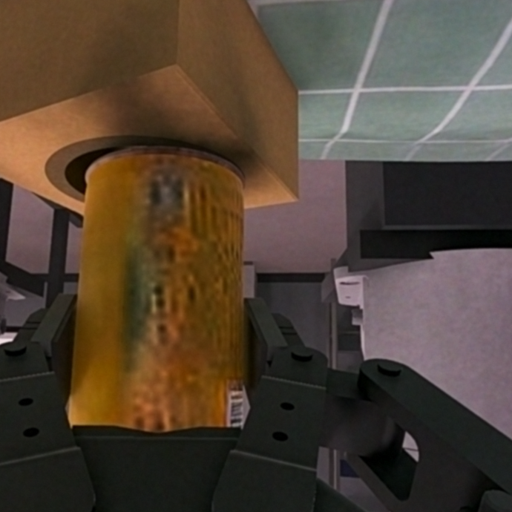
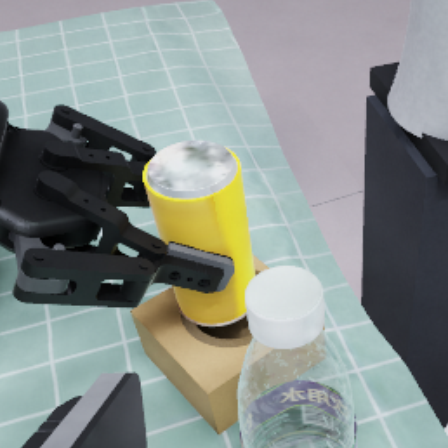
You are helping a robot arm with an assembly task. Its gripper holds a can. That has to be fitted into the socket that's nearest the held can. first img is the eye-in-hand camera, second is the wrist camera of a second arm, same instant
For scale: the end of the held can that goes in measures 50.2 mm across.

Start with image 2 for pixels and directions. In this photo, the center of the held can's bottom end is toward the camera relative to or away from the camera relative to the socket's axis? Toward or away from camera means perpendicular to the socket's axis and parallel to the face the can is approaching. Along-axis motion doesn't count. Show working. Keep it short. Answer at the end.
Image 2: leading end at (218, 296), socket at (233, 305)
Image 1: leading end at (165, 181), socket at (146, 183)
Let g be the gap along the axis, d the offset away from image 2's camera, and s the offset to the right in image 2
s ≈ -8.6 mm
In image 2 it looks 7.3 mm out along the axis: 0.67 g + 0.74 d + 0.01 s = 7.3
In image 1 it looks -0.8 mm out along the axis: 0.93 g - 0.05 d + 0.37 s = -0.8
Solving: g = 3.0 mm, d = 7.3 mm
Answer: Away

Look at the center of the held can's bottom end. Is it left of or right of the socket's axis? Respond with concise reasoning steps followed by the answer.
Leading end at (218, 296), socket at (233, 305)
Gap along the axis ≈ 2.9 mm
Pushed straight in, it lands at (218, 299)
Its miss has a component of 13.9 px left
Scale that way ≈ 1.62 px/mm
Offset = 13.9 / 1.62 = 8.6 mm
Answer: Left

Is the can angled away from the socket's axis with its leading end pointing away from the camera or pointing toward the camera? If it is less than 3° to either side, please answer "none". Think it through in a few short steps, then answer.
Leading end at (218, 296)
50 mm back along its center line: (205, 237)
If it were straight, that would be at (205, 238)
The difference has a component of 0.4 px away from the camera
At about 1.17 px/mm, that's 0.4 / 1.17 = 0.3 mm
Its rear end leans asin(0.3 / 50) = 0° that way
Answer: none
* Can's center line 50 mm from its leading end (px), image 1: (159, 339)
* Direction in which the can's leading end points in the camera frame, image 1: [0.03, -0.98, 0.18]
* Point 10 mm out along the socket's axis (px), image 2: (231, 294)
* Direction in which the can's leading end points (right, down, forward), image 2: [0.00, 0.68, 0.73]
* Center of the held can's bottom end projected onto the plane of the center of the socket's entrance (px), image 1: (166, 173)
